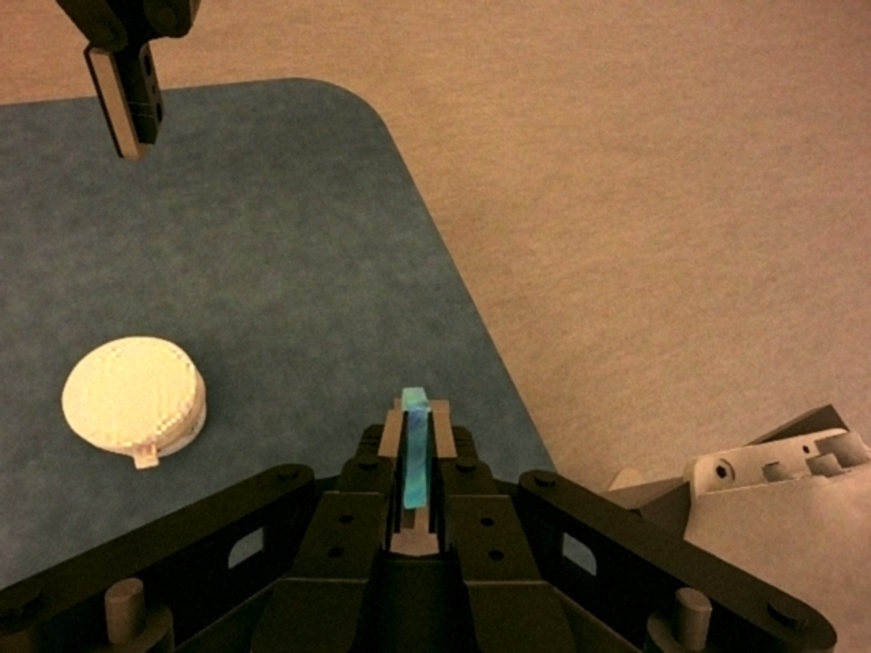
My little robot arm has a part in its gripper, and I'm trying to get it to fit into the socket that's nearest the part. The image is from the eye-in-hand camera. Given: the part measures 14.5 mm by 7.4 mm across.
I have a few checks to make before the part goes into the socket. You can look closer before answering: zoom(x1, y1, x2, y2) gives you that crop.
zoom(270, 340, 530, 600)
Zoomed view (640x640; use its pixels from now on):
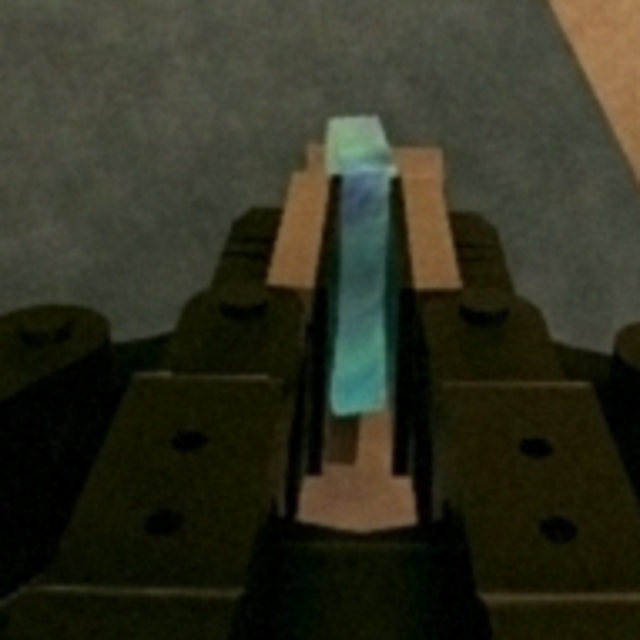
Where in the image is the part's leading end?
[350, 379]
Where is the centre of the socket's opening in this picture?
[334, 423]
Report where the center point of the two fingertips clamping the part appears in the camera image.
[363, 263]
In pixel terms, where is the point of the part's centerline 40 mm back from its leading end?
[360, 154]
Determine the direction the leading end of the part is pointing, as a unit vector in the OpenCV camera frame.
[-0.05, 0.92, 0.39]
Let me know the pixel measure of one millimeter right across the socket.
6.2
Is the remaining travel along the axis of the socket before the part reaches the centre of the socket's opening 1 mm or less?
no
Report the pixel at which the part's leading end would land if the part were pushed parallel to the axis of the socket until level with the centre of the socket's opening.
[345, 448]
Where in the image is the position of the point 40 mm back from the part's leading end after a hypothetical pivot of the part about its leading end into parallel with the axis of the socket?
[367, 156]
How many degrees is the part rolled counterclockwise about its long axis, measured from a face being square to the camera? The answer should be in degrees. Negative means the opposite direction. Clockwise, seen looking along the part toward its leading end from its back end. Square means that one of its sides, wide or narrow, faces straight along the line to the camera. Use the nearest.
+12
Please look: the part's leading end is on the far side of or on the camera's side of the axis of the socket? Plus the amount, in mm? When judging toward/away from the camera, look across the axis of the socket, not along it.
camera's side, 4.8 mm
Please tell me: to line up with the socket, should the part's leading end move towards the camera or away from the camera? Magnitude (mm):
away, 4.8 mm
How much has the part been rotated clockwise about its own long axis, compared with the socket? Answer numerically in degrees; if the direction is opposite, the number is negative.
-10
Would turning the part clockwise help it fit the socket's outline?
Yes.
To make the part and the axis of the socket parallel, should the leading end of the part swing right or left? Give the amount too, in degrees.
left, 1 deg
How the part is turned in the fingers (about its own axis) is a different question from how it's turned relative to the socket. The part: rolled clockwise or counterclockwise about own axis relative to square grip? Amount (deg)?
counterclockwise, 11 deg
